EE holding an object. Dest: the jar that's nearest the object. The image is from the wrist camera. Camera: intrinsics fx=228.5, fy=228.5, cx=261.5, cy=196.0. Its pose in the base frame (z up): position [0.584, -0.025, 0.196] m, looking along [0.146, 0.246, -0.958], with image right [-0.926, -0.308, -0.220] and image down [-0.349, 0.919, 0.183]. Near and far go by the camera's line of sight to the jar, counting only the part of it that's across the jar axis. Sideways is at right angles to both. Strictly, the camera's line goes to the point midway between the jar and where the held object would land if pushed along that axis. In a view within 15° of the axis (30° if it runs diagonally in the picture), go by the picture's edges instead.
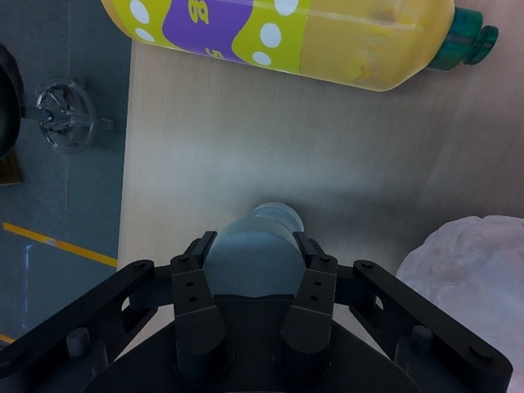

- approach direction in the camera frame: [0.22, -0.18, 0.96]
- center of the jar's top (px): (266, 246)
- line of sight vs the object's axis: 28°
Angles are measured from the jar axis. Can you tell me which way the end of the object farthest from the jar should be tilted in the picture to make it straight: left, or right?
Left
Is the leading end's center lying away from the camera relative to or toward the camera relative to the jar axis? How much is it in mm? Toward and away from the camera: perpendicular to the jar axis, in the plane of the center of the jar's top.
toward, 5 mm
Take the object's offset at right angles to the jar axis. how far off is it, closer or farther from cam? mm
closer, 5 mm
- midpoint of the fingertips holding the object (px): (255, 246)
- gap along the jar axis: 32 mm
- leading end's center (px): (254, 259)
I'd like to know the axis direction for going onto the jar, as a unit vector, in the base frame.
[0.00, 0.00, -1.00]
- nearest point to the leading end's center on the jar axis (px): (255, 268)
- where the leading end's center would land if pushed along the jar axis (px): (265, 239)
